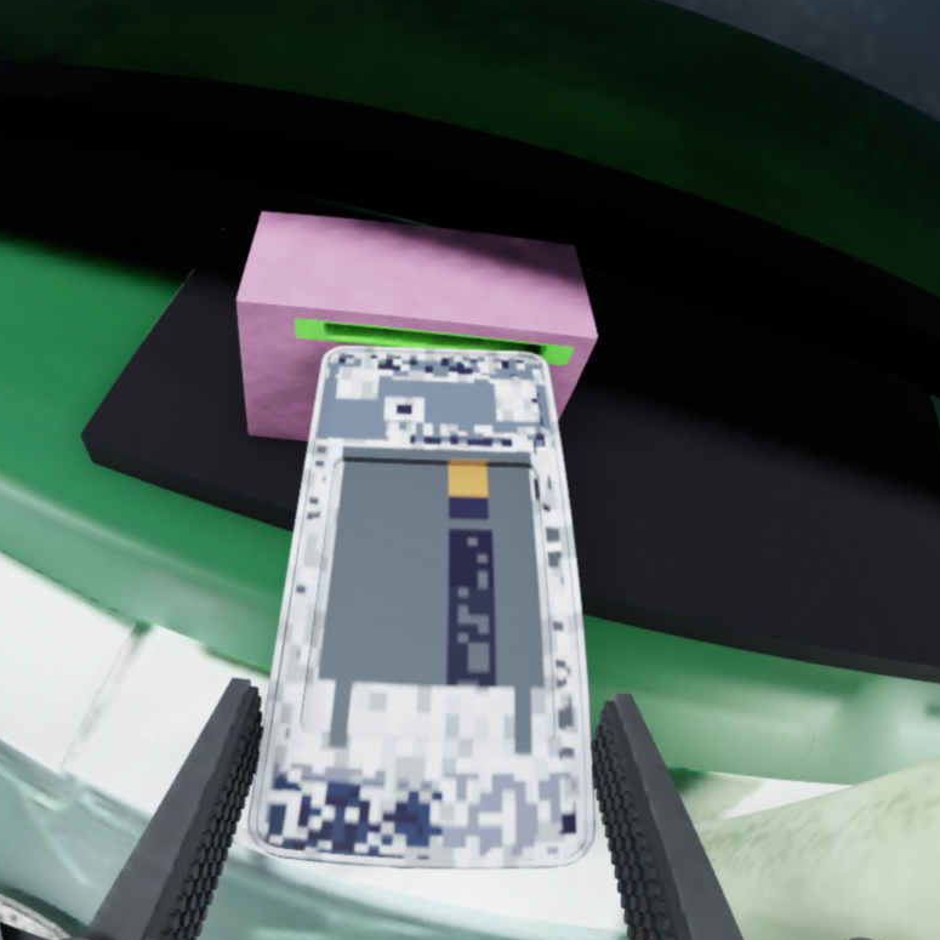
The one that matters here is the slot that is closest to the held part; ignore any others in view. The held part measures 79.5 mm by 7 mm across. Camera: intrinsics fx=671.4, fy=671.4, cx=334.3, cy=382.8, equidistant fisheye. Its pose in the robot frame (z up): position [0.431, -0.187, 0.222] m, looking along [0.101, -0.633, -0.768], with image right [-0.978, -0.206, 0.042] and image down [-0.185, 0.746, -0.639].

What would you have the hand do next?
Swing the held part's back end 4° further from the camera, pivoting on its leading end. Turn it 6° clockwise, as seen from its back end. Move the held part 3.9 mm nearer to the camera. Then push it straight in.
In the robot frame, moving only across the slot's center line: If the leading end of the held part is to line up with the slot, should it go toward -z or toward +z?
+z
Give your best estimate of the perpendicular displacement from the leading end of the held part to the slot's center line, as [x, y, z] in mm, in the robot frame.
[0.4, 0.0, 3.9]
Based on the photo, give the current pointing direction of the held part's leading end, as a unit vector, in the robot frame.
[0.10, -0.99, -0.07]
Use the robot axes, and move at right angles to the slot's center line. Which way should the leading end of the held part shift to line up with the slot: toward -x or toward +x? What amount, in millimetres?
+x, 0.4 mm
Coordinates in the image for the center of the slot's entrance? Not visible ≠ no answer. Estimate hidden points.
(436,341)
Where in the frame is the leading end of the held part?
(435,354)
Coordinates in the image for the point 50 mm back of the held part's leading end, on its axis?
(435,466)
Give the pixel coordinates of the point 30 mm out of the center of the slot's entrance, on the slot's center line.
(436,408)
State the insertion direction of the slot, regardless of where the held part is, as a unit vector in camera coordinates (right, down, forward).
[0.09, -0.76, 0.64]
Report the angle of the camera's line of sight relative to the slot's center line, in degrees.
46°
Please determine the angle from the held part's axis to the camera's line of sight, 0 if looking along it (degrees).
43°
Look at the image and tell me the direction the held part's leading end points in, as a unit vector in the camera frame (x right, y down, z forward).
[0.10, -0.71, 0.69]
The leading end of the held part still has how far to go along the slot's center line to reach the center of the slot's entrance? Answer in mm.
2.4 mm
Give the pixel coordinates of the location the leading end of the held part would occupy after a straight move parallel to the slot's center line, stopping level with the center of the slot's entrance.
(435,349)
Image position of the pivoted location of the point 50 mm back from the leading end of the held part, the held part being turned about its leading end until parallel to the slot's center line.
(436,473)
